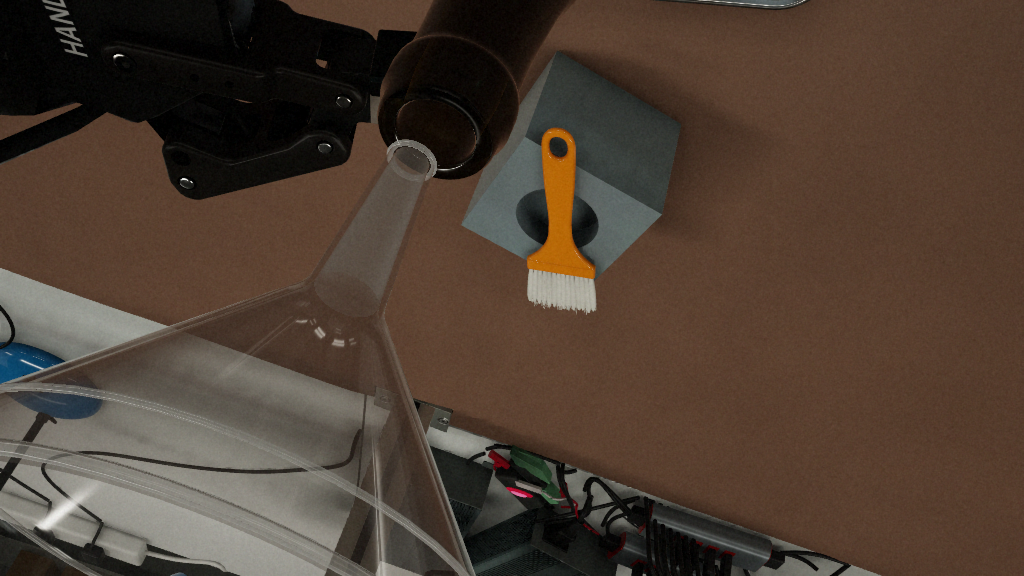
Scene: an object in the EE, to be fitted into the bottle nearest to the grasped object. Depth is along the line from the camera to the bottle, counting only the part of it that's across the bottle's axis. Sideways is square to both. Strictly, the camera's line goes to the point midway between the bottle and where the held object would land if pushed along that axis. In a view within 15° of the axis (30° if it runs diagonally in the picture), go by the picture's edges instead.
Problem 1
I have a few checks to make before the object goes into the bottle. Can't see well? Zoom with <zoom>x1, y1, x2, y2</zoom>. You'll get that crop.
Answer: <zoom>290, 50, 520, 280</zoom>
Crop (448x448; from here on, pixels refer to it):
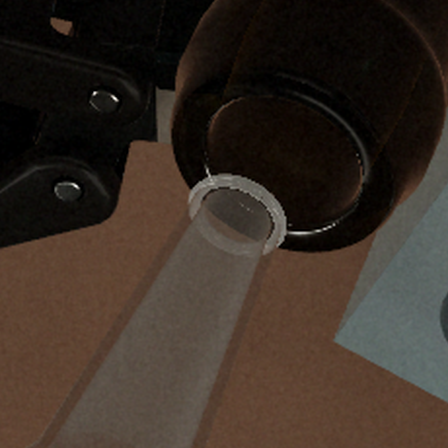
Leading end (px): (239, 211)
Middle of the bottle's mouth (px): (281, 166)
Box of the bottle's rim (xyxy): [202, 99, 361, 229]
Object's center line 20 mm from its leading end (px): (182, 326)
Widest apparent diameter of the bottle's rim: 169 px
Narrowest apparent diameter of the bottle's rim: 119 px
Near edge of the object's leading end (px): (255, 178)
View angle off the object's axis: 47°
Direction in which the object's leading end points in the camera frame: [0.26, -0.74, 0.62]
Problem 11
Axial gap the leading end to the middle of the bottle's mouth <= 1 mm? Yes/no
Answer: No
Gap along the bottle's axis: 5.5 mm
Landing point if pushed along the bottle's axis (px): (254, 181)
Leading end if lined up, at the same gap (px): (267, 196)
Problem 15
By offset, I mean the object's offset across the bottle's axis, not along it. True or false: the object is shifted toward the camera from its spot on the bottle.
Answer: False
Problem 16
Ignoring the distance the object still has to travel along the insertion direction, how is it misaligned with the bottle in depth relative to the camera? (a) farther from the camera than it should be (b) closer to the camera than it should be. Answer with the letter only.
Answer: a
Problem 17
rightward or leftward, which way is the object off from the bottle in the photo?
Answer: leftward
